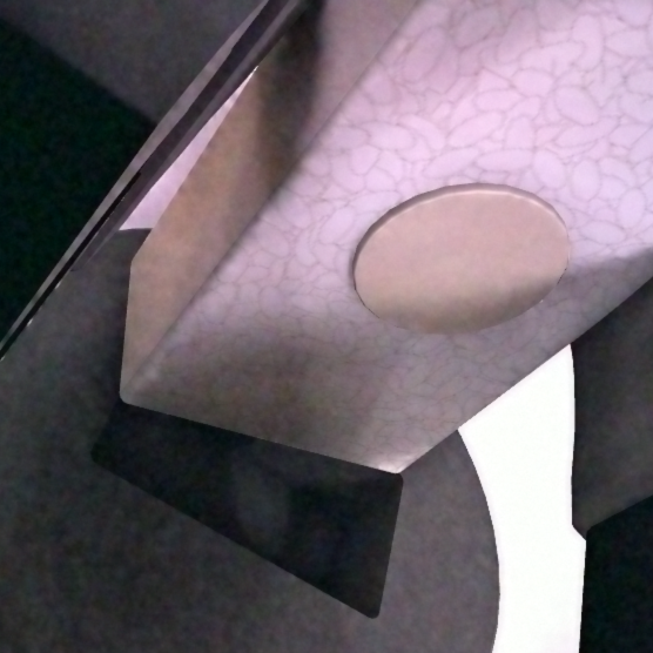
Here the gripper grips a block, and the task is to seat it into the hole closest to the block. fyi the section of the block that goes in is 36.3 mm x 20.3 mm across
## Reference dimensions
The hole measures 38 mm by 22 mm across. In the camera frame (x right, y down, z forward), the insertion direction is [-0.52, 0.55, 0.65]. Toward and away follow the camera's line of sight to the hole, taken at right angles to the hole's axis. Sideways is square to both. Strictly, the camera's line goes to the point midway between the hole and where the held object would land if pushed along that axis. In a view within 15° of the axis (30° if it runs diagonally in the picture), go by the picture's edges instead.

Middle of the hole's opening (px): (263, 468)
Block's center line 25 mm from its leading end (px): (384, 244)
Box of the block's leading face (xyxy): [115, 260, 398, 478]
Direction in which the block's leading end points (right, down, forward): [-0.51, 0.54, 0.67]
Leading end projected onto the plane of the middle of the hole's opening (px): (242, 395)

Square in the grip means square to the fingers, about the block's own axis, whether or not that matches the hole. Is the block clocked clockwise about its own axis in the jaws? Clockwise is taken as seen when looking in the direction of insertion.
No

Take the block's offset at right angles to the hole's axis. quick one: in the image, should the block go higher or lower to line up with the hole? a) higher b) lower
b

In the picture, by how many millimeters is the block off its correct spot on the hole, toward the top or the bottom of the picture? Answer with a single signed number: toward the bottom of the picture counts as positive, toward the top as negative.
-8 mm

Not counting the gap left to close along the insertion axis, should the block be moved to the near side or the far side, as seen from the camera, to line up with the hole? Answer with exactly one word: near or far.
near

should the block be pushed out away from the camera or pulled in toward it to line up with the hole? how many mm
pulled in toward the camera, 6 mm

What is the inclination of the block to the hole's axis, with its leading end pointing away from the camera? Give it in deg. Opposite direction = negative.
1.4

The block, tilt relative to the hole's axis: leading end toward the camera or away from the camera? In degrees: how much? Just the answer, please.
1.4° away

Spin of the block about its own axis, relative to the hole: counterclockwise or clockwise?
Counterclockwise
